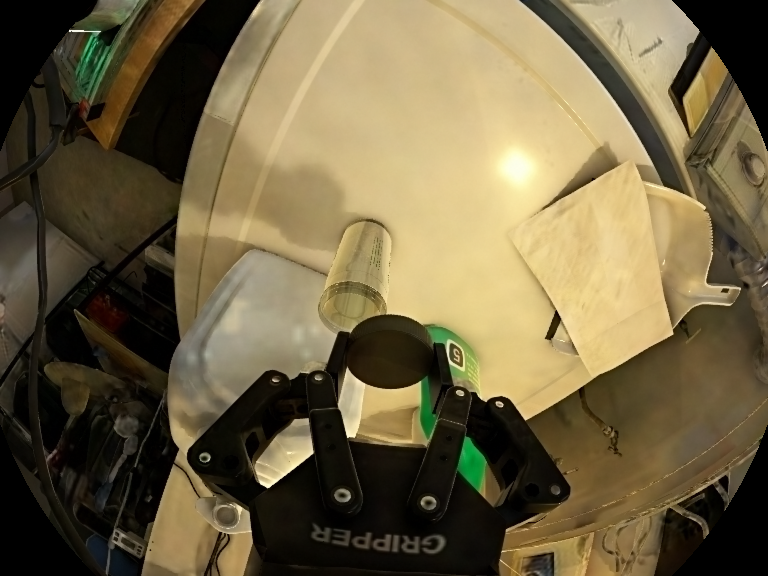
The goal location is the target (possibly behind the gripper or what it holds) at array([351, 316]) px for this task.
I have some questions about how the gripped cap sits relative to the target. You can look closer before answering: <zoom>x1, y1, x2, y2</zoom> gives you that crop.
<zoom>300, 200, 520, 420</zoom>
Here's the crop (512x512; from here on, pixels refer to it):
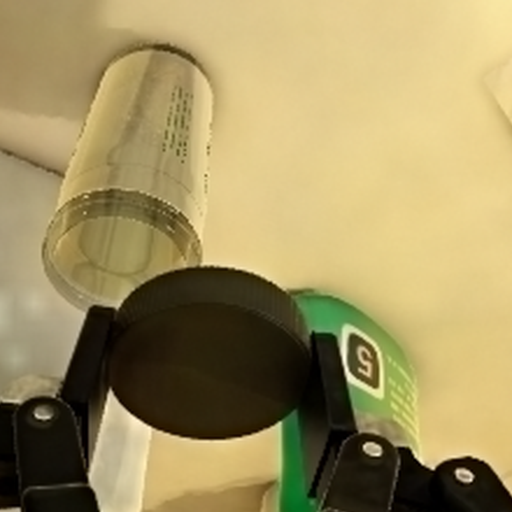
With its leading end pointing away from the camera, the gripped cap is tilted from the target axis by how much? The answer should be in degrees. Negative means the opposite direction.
6
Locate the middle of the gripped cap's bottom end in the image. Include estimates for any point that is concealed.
[210, 343]
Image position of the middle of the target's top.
[119, 271]
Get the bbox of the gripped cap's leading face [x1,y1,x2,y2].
[110, 265, 309, 405]
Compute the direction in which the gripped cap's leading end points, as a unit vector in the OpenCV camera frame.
[0.04, -0.54, 0.84]
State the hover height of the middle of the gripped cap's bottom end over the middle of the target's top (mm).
22.8
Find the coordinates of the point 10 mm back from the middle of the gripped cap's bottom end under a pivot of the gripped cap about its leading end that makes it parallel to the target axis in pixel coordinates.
[208, 373]
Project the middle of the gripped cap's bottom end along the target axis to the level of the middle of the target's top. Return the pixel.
[213, 280]
